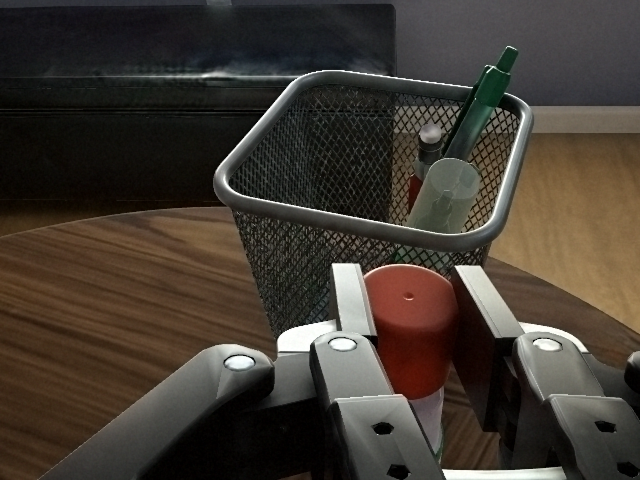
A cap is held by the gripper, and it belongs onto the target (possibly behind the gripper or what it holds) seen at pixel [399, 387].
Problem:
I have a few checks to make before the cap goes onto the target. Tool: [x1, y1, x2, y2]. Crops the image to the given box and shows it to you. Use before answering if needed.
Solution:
[270, 270, 470, 470]
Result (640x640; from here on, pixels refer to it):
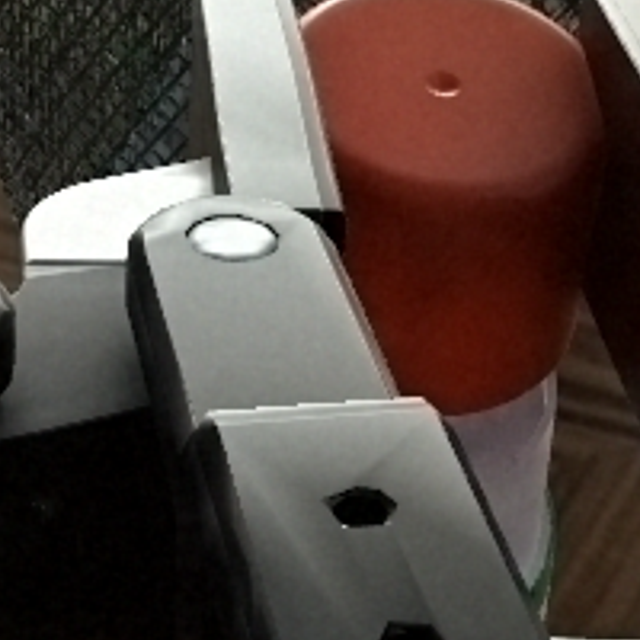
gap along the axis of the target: 10.8 mm
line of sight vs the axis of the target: 38.2°
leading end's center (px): (408, 289)
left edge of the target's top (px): (269, 363)
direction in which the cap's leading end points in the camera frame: [-0.05, 0.80, 0.60]
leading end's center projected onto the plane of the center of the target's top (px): (402, 375)
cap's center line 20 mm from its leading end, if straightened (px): (419, 109)
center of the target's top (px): (413, 375)
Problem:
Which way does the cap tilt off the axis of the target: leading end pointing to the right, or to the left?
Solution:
left
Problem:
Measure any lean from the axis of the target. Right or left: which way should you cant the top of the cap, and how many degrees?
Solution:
Left, 4.4 degrees
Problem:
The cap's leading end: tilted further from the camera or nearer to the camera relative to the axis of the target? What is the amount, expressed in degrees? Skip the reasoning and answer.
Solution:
nearer, 3.9°
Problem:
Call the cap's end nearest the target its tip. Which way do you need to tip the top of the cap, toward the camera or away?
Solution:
toward
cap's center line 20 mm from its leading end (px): (440, 99)
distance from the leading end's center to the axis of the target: 0.8 mm
